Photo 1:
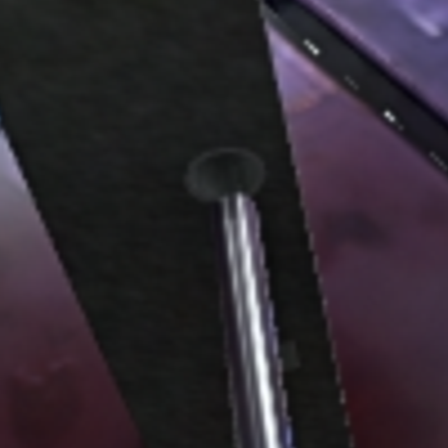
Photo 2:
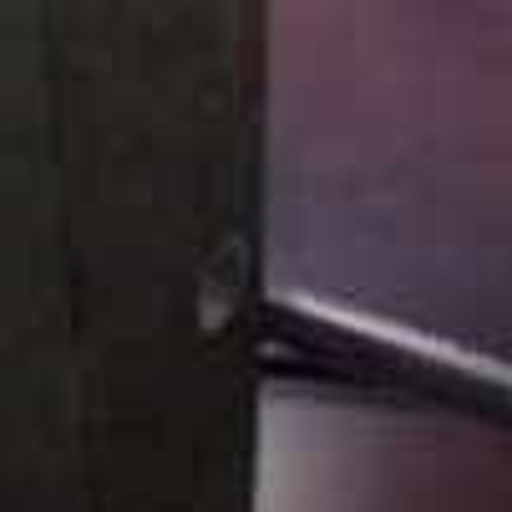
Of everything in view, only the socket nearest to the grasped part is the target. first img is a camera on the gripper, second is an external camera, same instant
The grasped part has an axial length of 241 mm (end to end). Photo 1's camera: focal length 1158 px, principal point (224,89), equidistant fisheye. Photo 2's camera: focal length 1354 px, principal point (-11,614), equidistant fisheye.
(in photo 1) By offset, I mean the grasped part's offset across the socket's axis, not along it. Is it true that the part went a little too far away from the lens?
Yes
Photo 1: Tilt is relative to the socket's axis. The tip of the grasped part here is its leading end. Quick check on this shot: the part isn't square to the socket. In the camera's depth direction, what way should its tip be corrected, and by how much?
Toward the camera, 3°
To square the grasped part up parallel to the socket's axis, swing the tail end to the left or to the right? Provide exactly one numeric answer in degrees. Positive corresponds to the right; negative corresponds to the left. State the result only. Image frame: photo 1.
+1
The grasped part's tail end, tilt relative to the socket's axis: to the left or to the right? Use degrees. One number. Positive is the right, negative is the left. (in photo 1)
-1
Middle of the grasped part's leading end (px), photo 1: (233,210)
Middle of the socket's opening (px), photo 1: (225,176)
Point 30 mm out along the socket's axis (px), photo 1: (250,303)
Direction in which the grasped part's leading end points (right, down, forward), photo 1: [-0.11, -0.60, 0.79]
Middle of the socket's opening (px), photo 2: (223,285)
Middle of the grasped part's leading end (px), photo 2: (268,312)
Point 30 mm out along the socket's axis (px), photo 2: (429,361)
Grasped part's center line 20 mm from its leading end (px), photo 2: (404,359)
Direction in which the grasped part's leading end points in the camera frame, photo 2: [-0.80, -0.38, 0.46]
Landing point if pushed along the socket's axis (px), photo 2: (224,296)
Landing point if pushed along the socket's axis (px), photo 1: (228,184)
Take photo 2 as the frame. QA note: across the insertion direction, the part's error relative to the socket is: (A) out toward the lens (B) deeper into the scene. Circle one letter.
B
